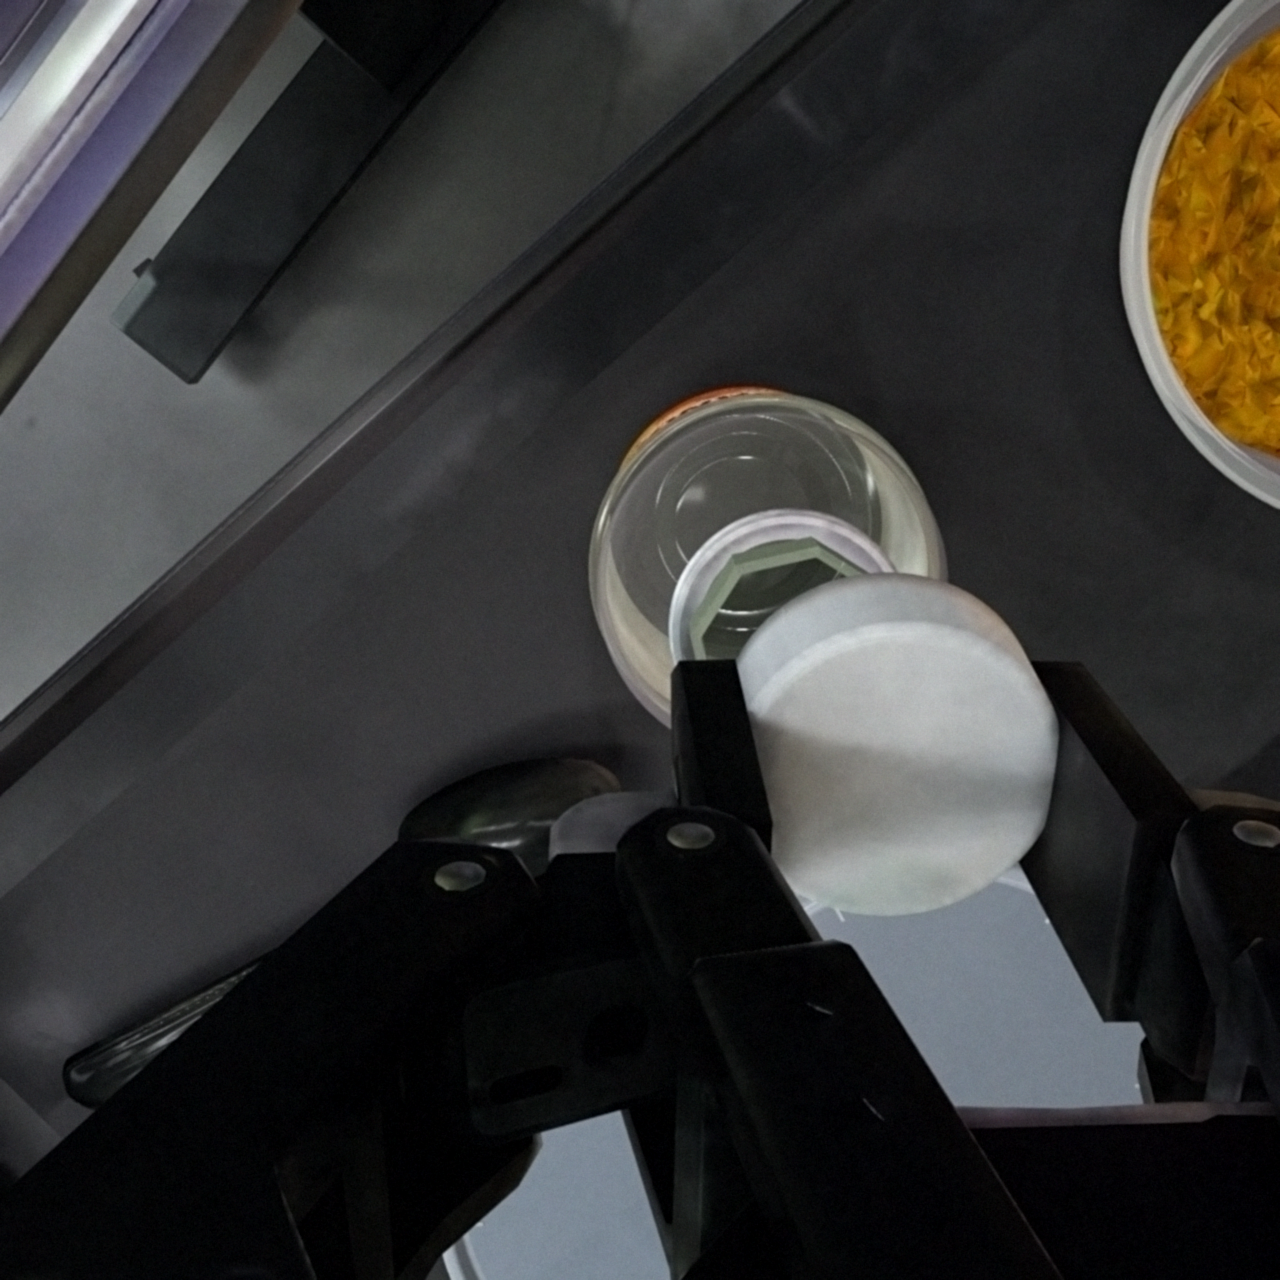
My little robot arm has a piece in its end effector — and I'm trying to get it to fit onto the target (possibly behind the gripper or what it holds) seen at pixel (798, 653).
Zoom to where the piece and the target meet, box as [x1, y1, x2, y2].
[540, 400, 1040, 900]
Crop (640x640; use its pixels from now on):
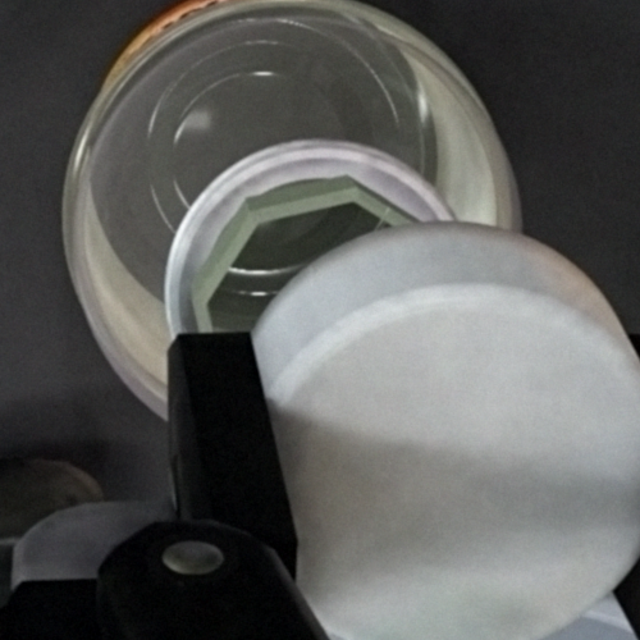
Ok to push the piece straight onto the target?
Not yet. Swing the piece's back end 12 degrees toward the top of the picture, pivoting on its leading end. Move the piece 5.2 mm to the left and 0.6 mm toward the bottom of the picture. Then push it straight on.
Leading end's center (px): (431, 406)
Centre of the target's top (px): (330, 324)
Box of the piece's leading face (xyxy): [231, 217, 632, 579]
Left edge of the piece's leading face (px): (229, 406)
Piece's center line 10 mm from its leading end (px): (449, 461)
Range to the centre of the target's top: 20.2 cm
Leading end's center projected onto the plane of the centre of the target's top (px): (380, 319)
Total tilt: 12 degrees
